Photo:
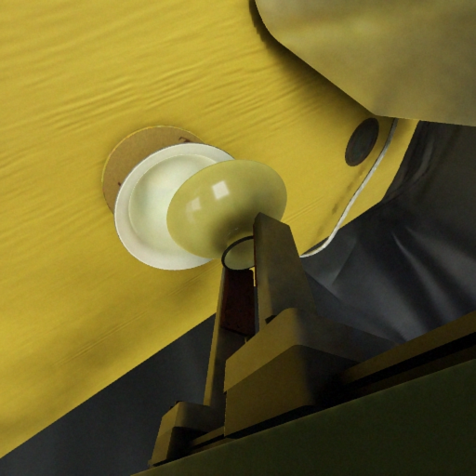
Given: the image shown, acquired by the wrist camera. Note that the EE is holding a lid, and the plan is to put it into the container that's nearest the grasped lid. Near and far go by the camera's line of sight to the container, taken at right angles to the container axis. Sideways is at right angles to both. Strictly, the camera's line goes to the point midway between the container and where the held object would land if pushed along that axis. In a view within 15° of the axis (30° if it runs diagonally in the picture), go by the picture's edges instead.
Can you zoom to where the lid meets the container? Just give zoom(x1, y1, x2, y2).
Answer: zoom(40, 60, 330, 350)
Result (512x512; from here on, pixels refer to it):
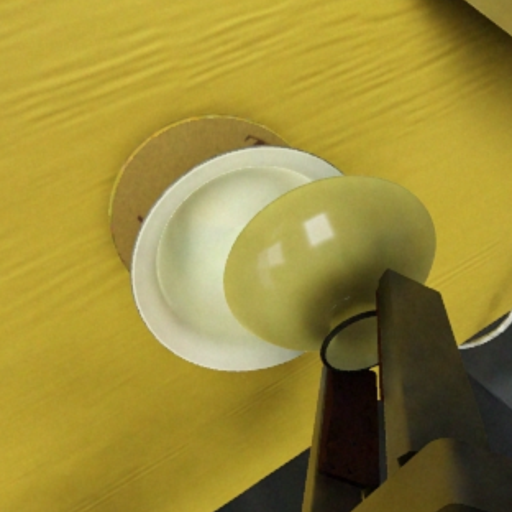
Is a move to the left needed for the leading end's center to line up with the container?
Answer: yes
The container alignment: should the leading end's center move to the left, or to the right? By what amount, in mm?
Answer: left, 17.7 mm
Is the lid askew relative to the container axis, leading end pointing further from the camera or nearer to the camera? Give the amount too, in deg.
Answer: nearer, 4°
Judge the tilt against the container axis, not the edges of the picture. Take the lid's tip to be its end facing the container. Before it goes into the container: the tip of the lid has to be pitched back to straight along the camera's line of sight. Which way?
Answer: Away from the lens
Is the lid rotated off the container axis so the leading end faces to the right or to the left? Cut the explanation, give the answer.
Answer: right
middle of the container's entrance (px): [271, 276]
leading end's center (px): [335, 276]
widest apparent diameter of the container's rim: 240 px
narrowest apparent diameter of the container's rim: 205 px
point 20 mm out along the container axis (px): [291, 304]
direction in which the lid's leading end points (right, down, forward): [-0.31, -0.72, 0.62]
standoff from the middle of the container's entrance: 18.5 mm
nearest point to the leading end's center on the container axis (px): [289, 301]
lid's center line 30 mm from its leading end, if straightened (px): [383, 324]
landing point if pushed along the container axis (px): [313, 254]
